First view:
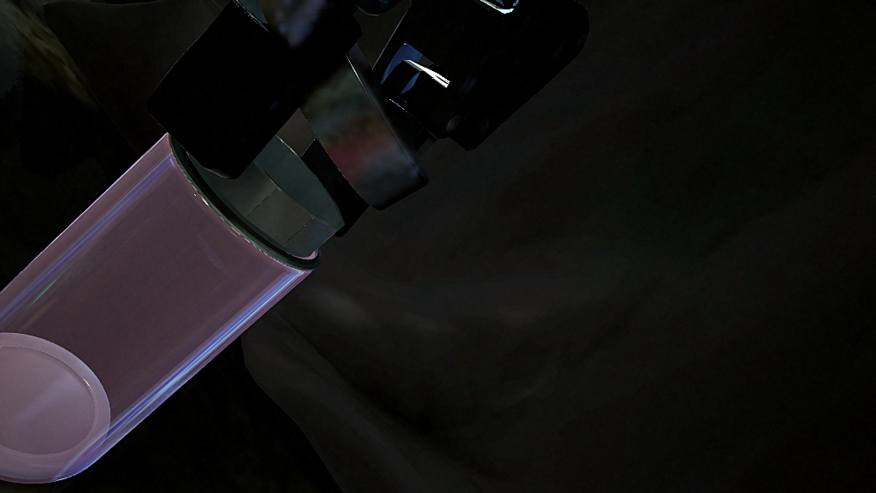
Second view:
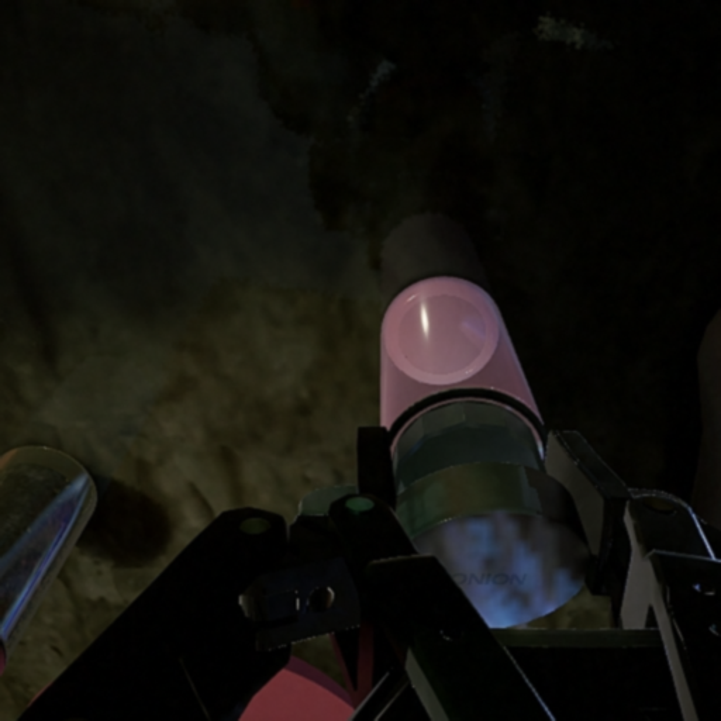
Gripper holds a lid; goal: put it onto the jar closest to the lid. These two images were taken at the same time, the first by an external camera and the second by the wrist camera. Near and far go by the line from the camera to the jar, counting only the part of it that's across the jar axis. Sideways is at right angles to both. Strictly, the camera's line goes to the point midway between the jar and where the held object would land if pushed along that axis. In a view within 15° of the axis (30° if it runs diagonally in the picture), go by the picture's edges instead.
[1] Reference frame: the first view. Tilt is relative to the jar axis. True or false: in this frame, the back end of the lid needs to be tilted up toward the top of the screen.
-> True
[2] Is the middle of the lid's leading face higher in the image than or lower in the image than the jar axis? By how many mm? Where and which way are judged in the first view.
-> 0 mm
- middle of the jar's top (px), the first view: [286, 166]
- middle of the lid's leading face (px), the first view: [332, 125]
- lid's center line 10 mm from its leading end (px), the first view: [371, 102]
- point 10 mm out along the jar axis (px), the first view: [318, 136]
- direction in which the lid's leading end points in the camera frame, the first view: [-0.87, 0.48, 0.12]
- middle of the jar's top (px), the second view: [470, 487]
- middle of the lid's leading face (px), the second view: [477, 527]
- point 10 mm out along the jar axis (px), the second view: [475, 515]
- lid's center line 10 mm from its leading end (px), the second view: [484, 566]
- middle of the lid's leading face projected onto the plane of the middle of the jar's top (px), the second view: [470, 487]
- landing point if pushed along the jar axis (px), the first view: [286, 166]
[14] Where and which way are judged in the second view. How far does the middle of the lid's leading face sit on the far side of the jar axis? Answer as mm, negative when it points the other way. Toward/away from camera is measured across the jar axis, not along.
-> 0
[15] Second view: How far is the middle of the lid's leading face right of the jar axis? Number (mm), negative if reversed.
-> 0
